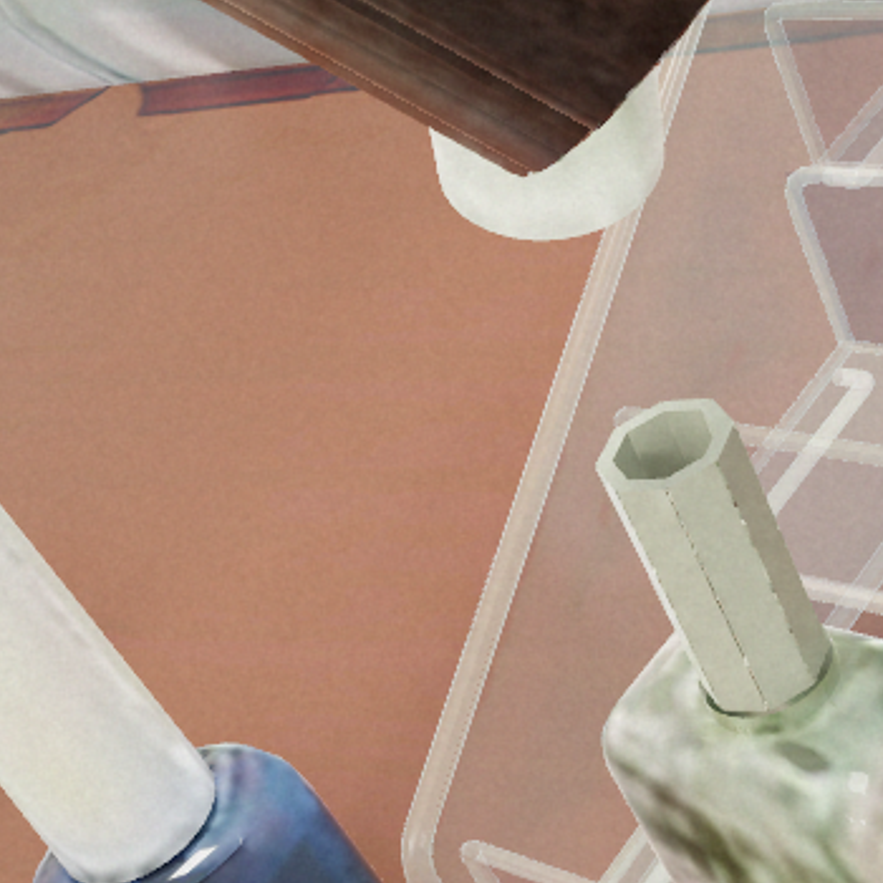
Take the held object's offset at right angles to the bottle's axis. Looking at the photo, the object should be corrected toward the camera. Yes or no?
No

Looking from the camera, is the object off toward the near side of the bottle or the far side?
Near side

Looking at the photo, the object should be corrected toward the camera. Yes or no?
No

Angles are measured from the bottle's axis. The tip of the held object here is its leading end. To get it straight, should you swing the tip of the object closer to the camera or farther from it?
closer

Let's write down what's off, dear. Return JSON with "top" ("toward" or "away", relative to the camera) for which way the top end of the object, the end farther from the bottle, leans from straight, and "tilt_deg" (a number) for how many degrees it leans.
{"top": "toward", "tilt_deg": 18}

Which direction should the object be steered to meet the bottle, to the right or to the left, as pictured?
It should be steered to the left.

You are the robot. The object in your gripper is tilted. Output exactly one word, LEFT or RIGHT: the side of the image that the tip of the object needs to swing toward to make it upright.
RIGHT
